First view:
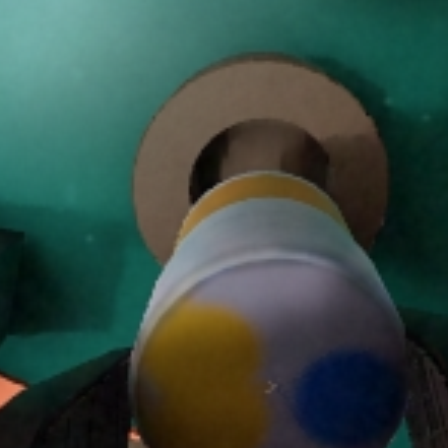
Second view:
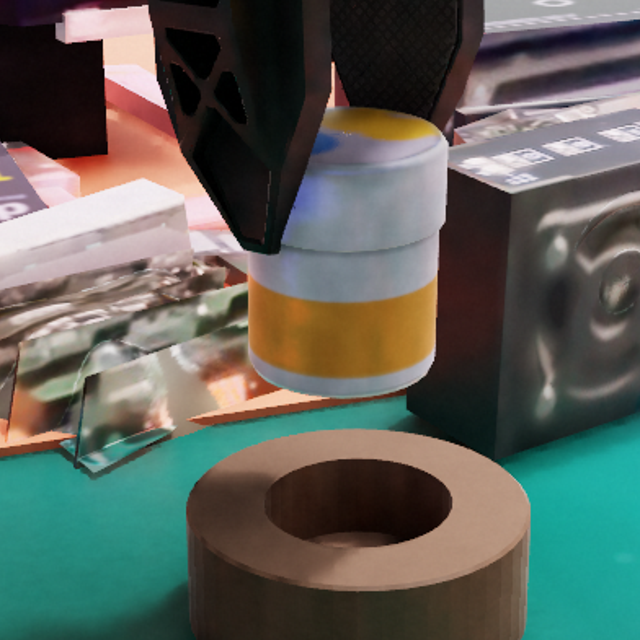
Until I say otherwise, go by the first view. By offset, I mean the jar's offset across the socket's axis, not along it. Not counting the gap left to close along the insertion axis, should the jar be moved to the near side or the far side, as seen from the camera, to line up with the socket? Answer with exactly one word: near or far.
near
